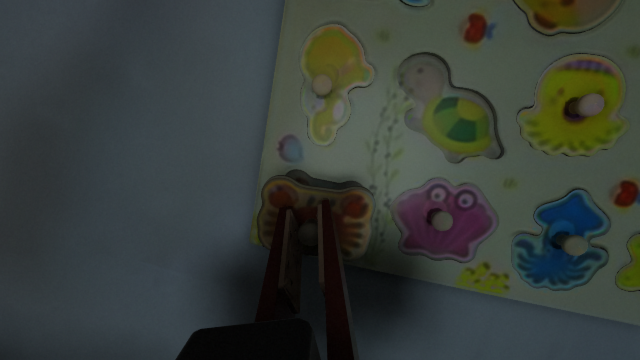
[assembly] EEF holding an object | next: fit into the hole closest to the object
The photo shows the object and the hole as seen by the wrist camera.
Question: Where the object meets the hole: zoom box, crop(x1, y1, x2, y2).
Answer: crop(220, 100, 400, 280)
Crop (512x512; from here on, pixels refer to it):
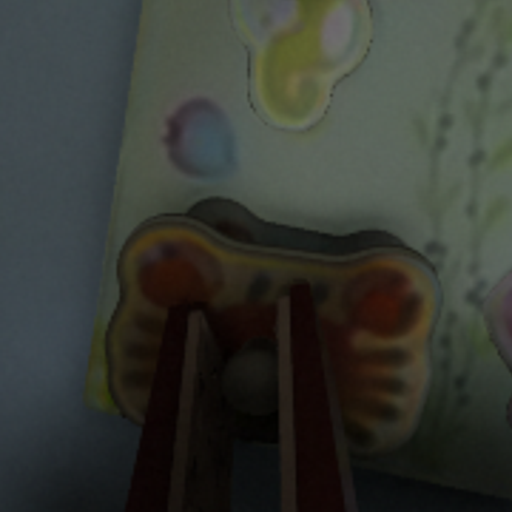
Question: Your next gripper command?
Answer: Tilt the object's tail end 3.1° left and 15.7° toward the top of the picture, pivoting on its leading end. Roll it 3.0° clockwise, as seen from its tail end. Move the object 1.0 mm left and 2.8 mm toward the bottom of the picture. Then guide it straight in.
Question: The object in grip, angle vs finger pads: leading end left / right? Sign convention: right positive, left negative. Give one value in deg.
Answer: -0.1
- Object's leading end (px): (272, 336)
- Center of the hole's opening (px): (284, 306)
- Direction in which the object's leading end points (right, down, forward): [0.04, -0.39, 0.92]
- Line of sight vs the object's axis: 31.9°
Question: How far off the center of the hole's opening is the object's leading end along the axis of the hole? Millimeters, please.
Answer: Hard to tell from nearly end-on: roughly 29 to 47 mm. A look from the side would help.
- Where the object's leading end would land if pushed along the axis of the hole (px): (289, 295)
